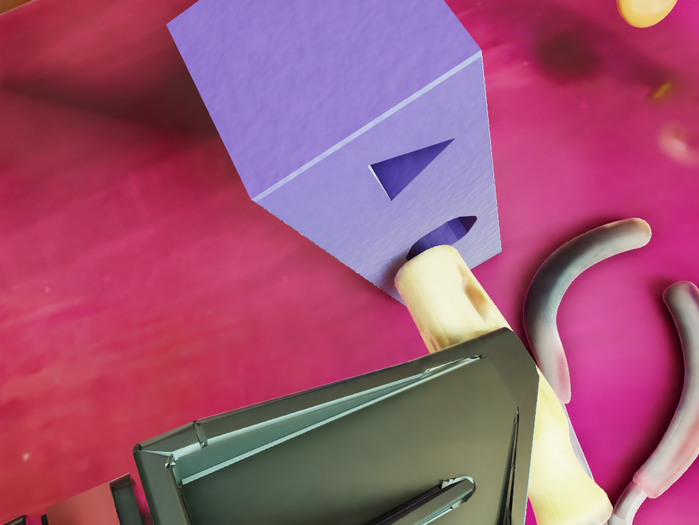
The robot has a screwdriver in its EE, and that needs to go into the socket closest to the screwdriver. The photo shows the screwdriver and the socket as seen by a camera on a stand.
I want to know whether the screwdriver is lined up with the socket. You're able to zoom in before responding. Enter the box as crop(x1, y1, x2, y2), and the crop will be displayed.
crop(270, 90, 650, 470)
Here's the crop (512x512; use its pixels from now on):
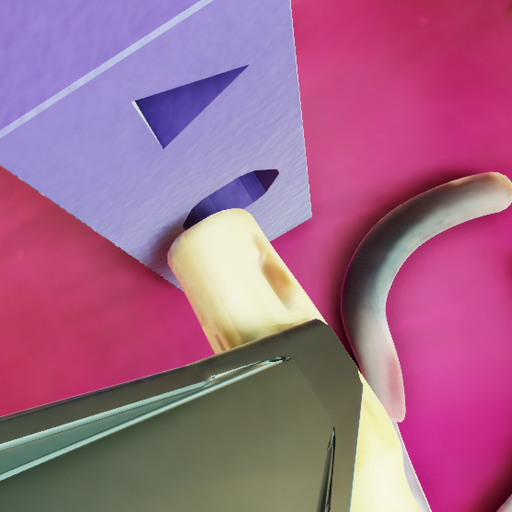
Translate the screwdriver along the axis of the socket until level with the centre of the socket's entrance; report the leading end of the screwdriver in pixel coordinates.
[195, 216]
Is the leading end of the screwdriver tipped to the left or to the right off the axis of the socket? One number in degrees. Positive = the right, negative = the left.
0
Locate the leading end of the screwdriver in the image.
[204, 231]
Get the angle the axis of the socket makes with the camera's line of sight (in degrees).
73 degrees
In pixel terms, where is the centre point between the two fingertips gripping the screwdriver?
[334, 415]
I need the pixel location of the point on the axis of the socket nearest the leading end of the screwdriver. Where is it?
[239, 215]
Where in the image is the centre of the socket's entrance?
[230, 200]
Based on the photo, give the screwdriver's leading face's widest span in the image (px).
93 px
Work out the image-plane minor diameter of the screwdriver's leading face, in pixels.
23 px
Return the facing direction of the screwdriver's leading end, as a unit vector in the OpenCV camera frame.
[-0.46, -0.83, 0.32]
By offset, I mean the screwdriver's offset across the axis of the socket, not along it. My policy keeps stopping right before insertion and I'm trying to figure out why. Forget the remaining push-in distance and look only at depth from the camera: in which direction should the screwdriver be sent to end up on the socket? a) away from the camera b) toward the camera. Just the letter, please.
a
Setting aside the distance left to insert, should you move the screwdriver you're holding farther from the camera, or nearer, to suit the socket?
Farther
